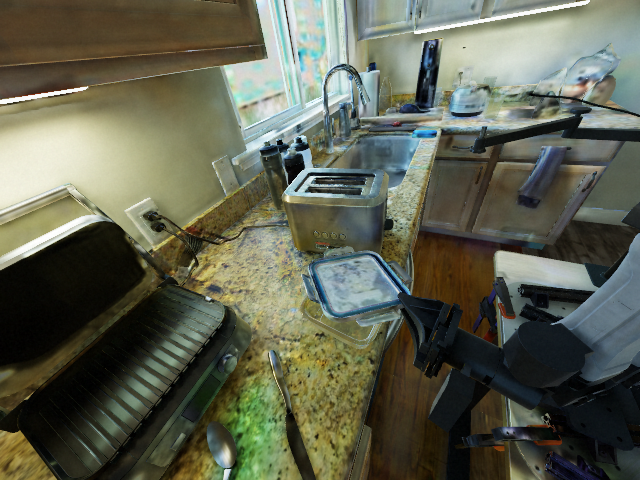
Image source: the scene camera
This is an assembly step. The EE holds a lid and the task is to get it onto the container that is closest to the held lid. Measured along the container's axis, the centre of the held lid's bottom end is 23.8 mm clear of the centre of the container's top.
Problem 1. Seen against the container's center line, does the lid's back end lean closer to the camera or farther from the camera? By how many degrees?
8° farther
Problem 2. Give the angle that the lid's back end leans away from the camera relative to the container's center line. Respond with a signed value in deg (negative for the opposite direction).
8
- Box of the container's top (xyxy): [294, 261, 399, 350]
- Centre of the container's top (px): (347, 297)
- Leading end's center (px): (355, 282)
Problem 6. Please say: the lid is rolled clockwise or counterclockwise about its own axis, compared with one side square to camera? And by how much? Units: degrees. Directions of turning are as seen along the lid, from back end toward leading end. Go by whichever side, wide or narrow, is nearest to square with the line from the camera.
27° counterclockwise
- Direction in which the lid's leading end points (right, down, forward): [0.01, 0.84, 0.54]
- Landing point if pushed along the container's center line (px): (355, 289)
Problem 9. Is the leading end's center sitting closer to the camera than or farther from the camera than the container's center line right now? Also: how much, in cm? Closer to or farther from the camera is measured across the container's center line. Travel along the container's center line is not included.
Hard to tell from this view: probably between 1.20 cm farther and 2.30 cm farther. I'd look again from closer, or from another side.
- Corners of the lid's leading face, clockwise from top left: (305, 264), (373, 252), (416, 305), (328, 326)
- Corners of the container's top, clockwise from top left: (332, 261), (399, 283), (370, 350), (294, 312)
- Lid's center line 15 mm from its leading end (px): (355, 277)
